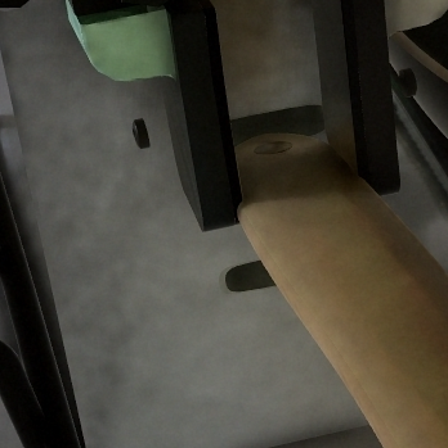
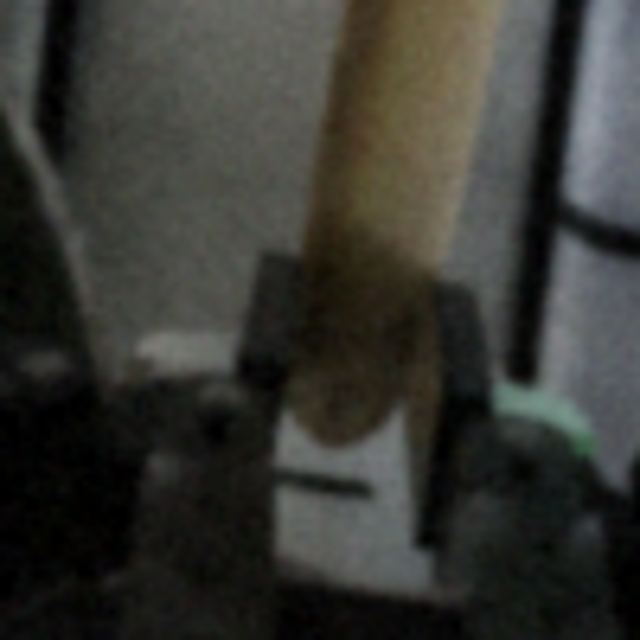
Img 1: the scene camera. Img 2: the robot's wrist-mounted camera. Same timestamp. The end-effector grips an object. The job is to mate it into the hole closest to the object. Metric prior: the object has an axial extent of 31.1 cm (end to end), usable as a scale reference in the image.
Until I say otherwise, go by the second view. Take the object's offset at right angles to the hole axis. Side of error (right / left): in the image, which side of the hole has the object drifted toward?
Right

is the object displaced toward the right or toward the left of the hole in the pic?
toward the right

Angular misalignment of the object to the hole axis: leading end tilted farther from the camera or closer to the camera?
Farther

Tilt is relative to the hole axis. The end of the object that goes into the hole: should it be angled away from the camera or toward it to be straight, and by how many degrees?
Toward the camera, 21°

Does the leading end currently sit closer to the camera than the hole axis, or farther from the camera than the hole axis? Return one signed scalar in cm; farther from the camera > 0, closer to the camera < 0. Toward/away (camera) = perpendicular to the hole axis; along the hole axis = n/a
-0.20

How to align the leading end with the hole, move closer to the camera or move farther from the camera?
Farther
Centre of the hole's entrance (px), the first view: [268, 128]
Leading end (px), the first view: [265, 149]
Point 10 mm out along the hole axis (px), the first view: [281, 162]
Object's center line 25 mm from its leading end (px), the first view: [296, 190]
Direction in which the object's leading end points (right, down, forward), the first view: [-0.24, -0.29, 0.93]
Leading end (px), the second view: [333, 436]
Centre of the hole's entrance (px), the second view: [308, 481]
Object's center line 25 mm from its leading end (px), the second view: [359, 302]
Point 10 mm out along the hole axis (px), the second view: [319, 419]
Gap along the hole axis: 0.85 cm
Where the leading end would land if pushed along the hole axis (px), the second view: [322, 489]
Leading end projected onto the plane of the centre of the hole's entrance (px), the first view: [254, 121]

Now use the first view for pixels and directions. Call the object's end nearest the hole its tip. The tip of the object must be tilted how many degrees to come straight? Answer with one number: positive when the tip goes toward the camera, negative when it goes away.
+20°
